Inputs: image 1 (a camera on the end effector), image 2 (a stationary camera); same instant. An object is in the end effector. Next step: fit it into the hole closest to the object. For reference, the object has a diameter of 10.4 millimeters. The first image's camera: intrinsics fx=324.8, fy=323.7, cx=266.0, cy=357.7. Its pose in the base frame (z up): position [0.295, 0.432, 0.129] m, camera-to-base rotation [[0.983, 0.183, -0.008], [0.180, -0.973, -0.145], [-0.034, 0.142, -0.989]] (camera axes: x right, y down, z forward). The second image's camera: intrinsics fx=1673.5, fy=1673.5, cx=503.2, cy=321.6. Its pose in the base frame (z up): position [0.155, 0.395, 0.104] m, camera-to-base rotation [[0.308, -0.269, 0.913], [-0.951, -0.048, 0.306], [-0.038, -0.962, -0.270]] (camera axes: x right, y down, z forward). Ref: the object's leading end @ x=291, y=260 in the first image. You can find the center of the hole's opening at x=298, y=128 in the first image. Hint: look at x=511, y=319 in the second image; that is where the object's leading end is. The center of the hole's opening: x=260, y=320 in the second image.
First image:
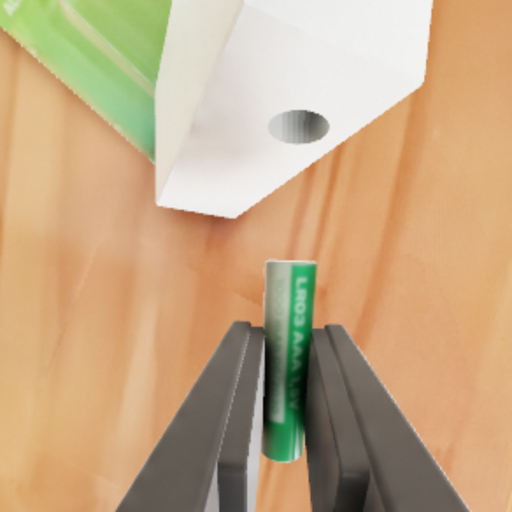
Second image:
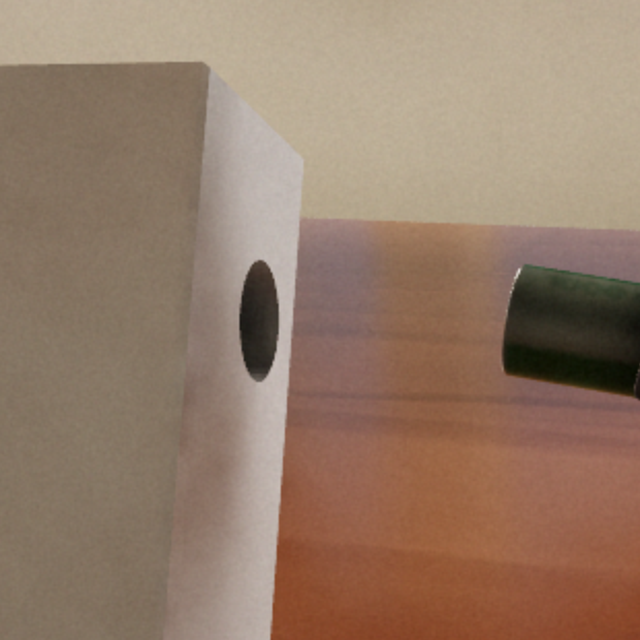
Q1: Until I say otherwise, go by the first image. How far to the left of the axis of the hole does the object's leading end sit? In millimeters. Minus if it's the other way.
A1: 0.0
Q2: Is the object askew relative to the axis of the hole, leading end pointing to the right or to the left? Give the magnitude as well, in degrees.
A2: 0°
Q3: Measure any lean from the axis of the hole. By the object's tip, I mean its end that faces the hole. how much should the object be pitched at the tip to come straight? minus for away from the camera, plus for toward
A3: -9°
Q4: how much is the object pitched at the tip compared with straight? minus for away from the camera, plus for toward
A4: +9°
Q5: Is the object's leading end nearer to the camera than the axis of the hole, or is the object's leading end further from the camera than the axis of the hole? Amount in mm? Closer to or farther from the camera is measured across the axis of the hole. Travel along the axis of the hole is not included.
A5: 0.5 mm nearer
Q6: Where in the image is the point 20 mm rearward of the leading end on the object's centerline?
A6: x=286, y=357
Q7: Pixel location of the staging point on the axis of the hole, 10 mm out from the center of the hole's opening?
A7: x=295, y=185
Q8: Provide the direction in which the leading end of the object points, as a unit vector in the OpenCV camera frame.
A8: [0.03, -0.95, -0.30]
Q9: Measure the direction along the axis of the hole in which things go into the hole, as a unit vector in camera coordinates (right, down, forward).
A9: [0.04, -0.99, -0.14]
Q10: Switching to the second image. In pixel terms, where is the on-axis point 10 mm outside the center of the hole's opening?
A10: x=362, y=322
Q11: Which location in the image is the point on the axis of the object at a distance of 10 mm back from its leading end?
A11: x=618, y=337
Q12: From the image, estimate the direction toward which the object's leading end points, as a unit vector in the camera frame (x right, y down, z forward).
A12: [-0.98, -0.17, 0.12]
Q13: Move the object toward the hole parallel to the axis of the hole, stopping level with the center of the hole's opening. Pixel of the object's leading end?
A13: x=259, y=316
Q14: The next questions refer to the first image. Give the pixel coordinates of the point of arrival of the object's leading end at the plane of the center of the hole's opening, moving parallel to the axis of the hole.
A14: x=298, y=127
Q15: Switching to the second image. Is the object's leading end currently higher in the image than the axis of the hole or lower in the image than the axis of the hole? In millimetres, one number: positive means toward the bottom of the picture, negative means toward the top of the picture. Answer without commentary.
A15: -0.4
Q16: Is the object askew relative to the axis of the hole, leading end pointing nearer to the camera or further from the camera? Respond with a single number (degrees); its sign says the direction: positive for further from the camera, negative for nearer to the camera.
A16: -3
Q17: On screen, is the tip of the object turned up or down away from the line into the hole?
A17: up
